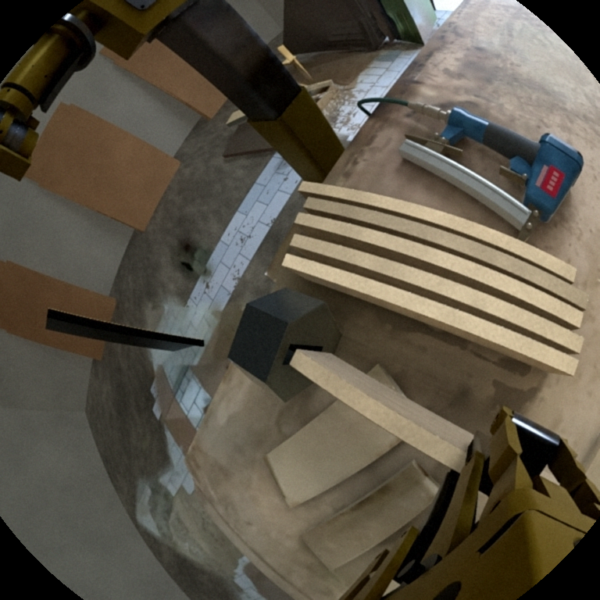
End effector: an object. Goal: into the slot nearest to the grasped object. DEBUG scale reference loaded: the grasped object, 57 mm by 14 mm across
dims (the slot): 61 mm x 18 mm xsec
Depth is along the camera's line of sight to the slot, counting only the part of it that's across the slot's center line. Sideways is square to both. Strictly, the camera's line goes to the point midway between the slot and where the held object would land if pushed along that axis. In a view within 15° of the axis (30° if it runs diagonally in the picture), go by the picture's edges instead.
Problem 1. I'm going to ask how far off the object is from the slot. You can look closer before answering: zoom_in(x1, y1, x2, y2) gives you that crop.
zoom_in(210, 250, 490, 530)
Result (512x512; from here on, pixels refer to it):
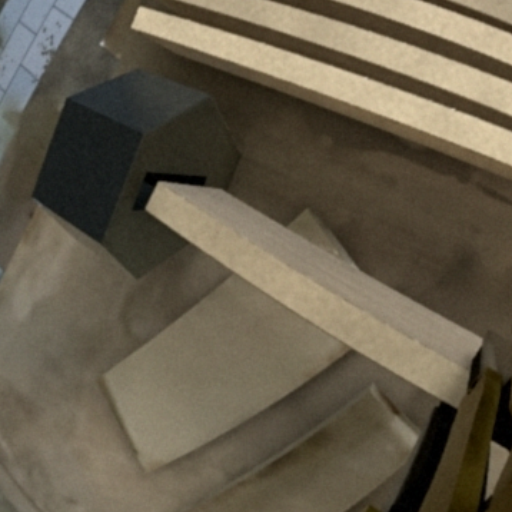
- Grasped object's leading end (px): (186, 198)
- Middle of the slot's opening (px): (173, 192)
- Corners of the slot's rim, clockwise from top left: (146, 171), (207, 176), (195, 207), (131, 210)
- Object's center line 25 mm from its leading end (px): (227, 225)
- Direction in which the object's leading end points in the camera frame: [-0.71, -0.37, 0.60]
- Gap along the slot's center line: 7.3 mm
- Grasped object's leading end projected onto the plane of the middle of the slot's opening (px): (173, 191)
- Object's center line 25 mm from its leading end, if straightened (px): (231, 220)

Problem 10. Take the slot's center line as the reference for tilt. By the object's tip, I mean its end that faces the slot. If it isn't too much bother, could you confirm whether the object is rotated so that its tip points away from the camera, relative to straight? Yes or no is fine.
Yes

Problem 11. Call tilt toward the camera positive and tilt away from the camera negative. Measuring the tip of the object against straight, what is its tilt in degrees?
-4°

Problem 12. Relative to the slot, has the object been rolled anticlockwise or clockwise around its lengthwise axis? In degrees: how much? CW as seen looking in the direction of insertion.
1 degree clockwise

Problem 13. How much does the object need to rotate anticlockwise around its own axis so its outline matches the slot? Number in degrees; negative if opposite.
+1

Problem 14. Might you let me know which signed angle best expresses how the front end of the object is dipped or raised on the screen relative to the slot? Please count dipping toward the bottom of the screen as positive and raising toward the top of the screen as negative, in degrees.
-6°

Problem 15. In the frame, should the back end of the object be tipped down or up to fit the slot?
up
